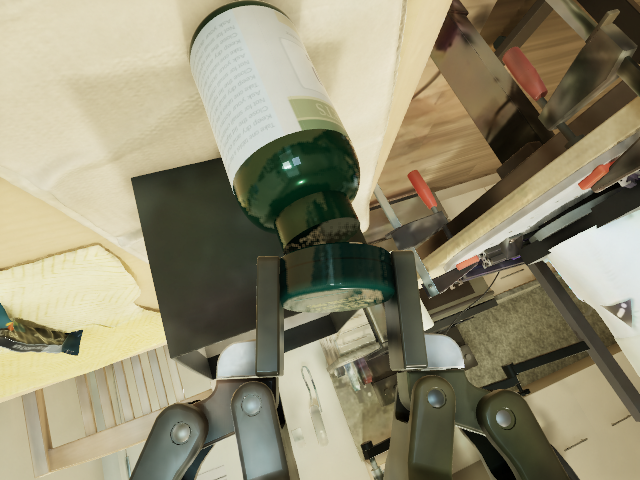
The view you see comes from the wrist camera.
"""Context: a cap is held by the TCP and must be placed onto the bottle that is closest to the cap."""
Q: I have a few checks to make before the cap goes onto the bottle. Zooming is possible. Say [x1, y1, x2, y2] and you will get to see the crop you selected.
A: [230, 150, 420, 340]
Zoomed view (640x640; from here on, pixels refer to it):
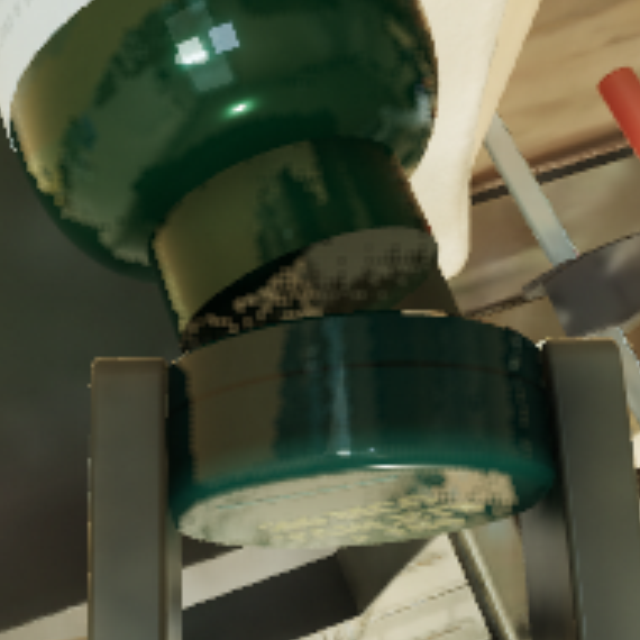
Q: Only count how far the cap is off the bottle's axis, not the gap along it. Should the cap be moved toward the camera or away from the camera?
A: away from the camera
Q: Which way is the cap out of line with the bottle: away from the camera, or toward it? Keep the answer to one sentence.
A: It is out of line toward the camera.
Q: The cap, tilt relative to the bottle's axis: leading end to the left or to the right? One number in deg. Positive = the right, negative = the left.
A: +17
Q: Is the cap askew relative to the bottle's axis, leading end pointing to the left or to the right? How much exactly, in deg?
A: 17° right
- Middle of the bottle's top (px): (311, 301)
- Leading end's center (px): (347, 377)
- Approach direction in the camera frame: [-0.36, -0.87, 0.35]
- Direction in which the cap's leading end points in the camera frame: [-0.07, -0.93, 0.36]
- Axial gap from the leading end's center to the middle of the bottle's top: 10.8 mm
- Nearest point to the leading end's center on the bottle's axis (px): (347, 389)
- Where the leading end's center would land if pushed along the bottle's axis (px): (310, 288)
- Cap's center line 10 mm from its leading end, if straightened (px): (384, 465)
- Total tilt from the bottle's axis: 17°
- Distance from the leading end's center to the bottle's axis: 4.1 mm
